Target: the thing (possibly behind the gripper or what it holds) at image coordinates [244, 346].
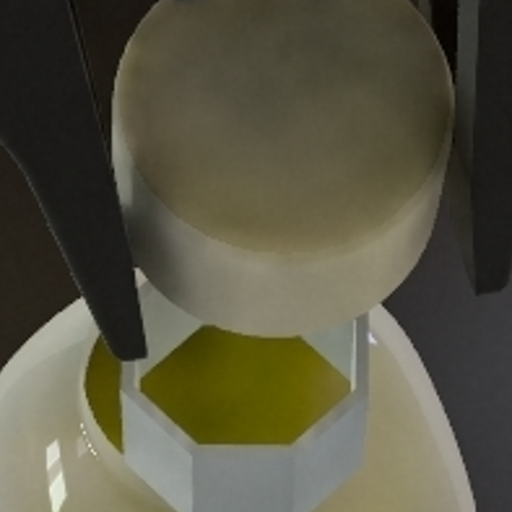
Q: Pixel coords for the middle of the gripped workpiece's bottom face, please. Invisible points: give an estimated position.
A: (275, 183)
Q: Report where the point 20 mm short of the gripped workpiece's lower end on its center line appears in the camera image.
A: (282, 101)
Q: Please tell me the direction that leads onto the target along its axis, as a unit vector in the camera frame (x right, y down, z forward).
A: [0.03, 0.47, 0.88]
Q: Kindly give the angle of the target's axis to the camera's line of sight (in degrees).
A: 28°
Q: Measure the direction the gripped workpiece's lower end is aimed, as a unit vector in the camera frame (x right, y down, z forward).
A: [0.00, 0.36, 0.93]
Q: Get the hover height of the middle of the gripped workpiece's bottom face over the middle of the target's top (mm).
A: 24.4 mm
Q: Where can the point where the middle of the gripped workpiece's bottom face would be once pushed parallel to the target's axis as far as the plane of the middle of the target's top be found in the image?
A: (274, 297)
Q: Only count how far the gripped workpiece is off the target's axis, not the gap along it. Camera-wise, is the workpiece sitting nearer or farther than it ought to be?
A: farther
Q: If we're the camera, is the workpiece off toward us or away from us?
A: away from us
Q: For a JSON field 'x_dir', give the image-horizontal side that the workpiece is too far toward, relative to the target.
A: right
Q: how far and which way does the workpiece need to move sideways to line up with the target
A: 3.2 mm left
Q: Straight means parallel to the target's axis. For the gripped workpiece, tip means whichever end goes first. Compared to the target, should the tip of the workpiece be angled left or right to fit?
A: Right.
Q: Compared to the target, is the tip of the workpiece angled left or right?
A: Left.
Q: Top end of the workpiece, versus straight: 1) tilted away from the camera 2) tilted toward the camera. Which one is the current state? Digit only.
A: 2
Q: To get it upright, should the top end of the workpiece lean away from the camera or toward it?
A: away
